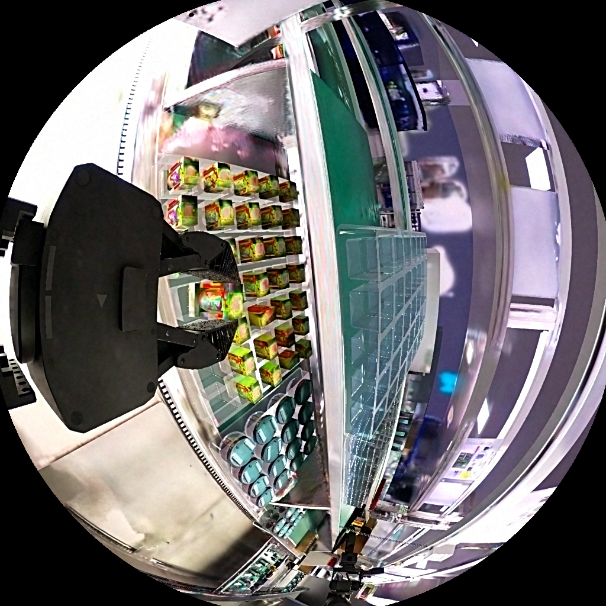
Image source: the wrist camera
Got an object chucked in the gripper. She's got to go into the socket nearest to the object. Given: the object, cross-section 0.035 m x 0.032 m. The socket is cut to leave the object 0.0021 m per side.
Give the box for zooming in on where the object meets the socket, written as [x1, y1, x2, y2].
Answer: [110, 220, 240, 350]
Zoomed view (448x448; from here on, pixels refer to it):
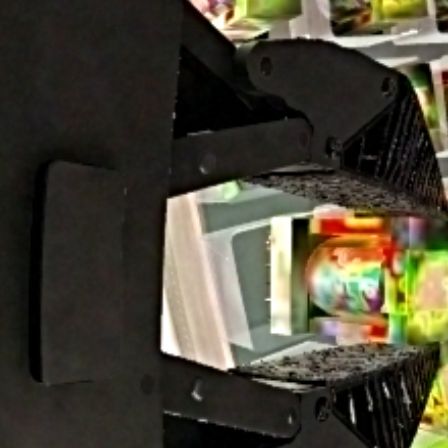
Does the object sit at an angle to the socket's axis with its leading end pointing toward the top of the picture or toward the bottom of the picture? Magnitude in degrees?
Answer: down, 1 degree
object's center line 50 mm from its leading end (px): (427, 280)
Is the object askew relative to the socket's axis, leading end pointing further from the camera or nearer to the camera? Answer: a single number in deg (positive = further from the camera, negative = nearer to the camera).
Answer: -10
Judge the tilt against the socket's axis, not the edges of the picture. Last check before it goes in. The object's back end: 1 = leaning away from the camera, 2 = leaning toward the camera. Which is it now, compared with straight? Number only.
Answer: 1
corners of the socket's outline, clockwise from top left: (229, 232), (333, 207), (353, 322), (255, 358)
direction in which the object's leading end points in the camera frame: [-0.93, -0.04, 0.38]
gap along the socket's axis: 18.3 mm
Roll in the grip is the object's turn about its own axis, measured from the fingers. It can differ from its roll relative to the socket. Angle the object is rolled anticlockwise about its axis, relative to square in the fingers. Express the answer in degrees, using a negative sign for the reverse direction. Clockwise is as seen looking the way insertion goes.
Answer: +2
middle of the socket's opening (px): (294, 280)
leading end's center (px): (305, 273)
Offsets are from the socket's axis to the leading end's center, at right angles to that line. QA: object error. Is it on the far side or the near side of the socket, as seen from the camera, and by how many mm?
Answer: Near side, 6.3 mm
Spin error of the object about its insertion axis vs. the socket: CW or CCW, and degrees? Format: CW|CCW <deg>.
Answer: CW 14
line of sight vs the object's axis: 40 degrees
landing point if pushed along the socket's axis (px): (278, 271)
